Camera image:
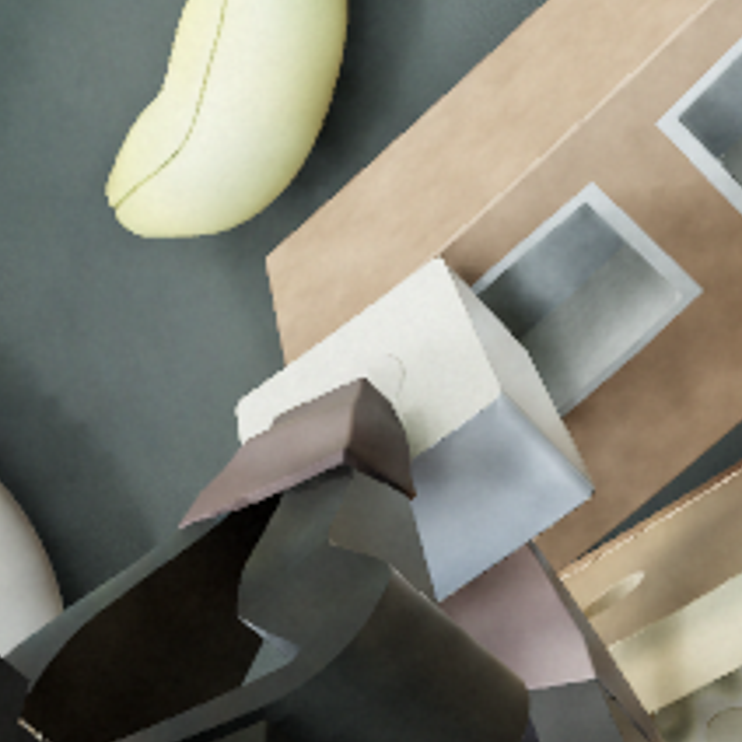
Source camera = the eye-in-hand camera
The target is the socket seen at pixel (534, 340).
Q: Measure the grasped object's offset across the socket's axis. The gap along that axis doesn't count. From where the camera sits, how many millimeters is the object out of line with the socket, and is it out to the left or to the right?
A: 22.8 mm, to the left
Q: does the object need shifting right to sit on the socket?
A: yes
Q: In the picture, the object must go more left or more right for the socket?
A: More right
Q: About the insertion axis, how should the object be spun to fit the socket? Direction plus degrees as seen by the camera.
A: CCW 5°
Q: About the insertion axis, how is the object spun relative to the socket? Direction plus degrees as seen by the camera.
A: CW 5°
